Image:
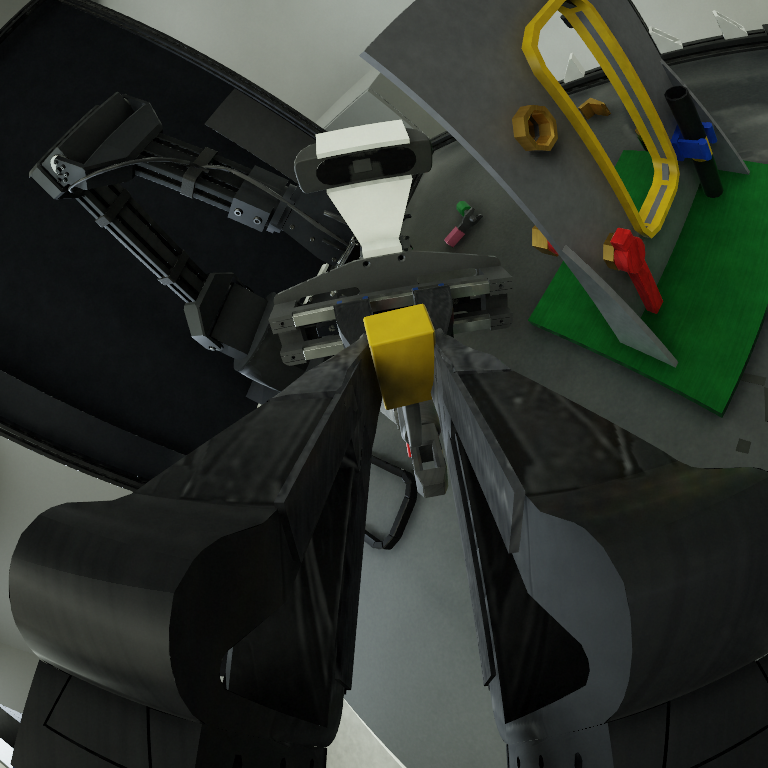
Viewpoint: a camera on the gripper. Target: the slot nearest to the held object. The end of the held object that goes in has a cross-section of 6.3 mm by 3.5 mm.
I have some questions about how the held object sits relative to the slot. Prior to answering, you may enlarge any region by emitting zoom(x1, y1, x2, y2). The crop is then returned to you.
zoom(340, 350, 490, 500)
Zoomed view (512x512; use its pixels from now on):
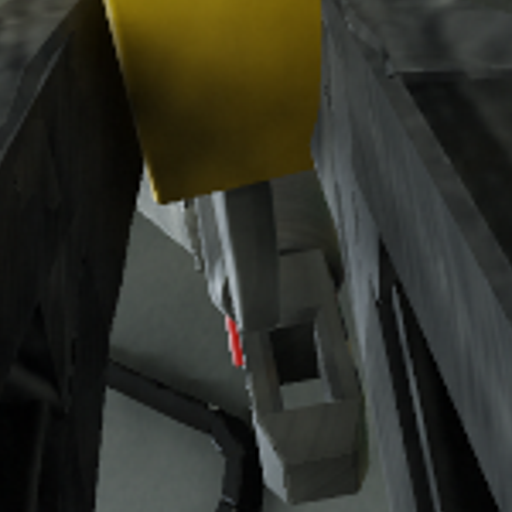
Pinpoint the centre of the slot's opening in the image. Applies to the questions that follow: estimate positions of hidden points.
(298, 357)
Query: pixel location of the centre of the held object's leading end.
(257, 310)
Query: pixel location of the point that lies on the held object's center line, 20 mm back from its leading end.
(238, 184)
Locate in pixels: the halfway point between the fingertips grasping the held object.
(221, 58)
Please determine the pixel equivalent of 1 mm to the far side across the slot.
8.6
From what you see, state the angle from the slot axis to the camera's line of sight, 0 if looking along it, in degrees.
44°
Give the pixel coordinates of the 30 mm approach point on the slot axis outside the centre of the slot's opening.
(258, 54)
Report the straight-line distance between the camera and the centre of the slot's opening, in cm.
11.1 cm
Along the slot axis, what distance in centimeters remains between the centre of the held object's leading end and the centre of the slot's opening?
0.35 cm
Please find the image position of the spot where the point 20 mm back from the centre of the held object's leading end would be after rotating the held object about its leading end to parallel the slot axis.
(226, 115)
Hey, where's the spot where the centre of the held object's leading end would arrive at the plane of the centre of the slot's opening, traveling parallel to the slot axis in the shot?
(261, 340)
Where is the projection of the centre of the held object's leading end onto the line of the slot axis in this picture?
(294, 327)
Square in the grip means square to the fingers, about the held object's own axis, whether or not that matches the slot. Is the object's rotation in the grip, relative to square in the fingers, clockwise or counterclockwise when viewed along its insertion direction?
Counterclockwise
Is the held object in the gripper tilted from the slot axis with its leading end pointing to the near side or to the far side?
far side
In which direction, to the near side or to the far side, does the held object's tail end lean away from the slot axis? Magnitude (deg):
near side, 20°
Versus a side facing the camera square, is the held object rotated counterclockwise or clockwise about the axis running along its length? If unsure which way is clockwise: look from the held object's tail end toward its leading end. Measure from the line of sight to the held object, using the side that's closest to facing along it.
counterclockwise
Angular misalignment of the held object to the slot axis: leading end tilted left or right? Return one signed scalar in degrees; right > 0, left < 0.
-1
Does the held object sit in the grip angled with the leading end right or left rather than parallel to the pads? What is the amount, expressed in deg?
right, 1°
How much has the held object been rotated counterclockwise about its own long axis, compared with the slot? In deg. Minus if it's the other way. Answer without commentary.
4
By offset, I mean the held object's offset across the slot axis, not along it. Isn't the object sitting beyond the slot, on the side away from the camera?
Yes
